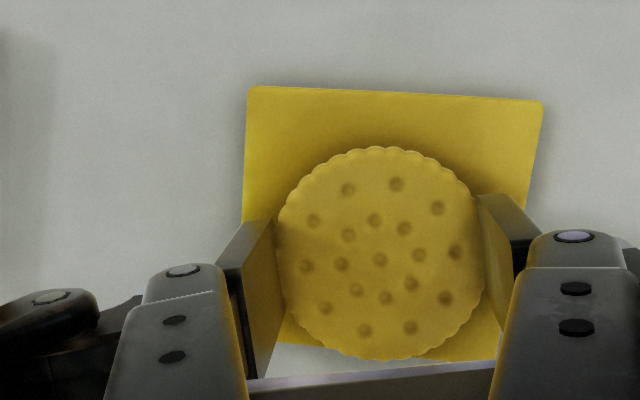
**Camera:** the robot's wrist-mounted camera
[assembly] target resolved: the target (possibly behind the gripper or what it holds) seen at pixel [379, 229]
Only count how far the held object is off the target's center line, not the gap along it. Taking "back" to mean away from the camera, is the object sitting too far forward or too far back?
too far back

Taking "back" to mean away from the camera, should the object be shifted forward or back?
forward

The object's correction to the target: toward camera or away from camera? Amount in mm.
Toward camera, 3 mm.

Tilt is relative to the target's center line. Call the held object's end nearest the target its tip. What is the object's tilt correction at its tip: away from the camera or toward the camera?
The tip needs 3° toward the camera.

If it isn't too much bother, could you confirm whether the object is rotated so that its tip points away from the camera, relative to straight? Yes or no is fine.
Yes
